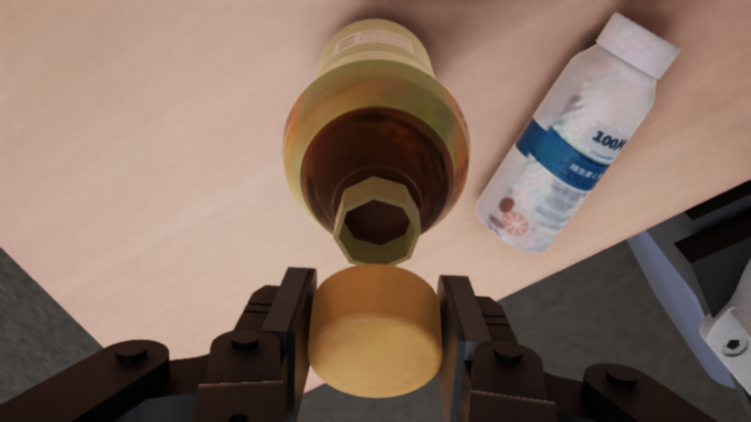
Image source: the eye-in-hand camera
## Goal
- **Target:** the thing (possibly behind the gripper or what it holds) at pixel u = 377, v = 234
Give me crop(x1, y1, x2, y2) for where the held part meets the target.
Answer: crop(200, 142, 480, 422)
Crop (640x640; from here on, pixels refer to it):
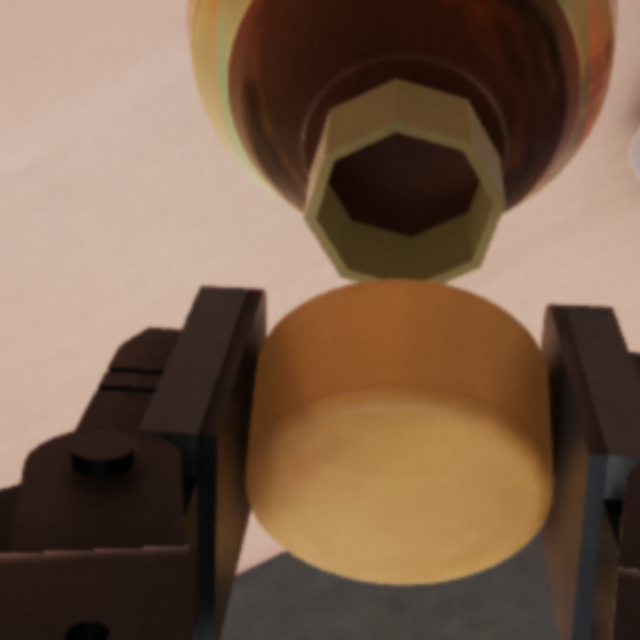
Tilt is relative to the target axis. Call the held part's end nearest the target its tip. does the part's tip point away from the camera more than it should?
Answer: no
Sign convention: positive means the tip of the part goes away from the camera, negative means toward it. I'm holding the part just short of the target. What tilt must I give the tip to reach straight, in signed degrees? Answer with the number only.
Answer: 13
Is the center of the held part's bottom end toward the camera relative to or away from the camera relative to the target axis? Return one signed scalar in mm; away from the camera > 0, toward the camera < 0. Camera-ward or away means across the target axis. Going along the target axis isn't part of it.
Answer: 0
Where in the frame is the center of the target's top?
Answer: (405, 211)
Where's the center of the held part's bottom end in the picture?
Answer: (401, 375)
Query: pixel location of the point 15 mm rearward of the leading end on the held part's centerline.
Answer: (397, 491)
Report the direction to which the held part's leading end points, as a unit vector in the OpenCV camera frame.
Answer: [0.02, -0.64, 0.76]
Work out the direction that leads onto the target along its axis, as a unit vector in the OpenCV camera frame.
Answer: [0.00, -0.46, 0.89]
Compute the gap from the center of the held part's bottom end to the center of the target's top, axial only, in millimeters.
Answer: 35 mm
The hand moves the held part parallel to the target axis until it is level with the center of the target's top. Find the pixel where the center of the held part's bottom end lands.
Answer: (402, 212)
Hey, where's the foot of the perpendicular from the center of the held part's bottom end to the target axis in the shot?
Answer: (404, 375)
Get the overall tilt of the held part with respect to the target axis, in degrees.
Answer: 13°
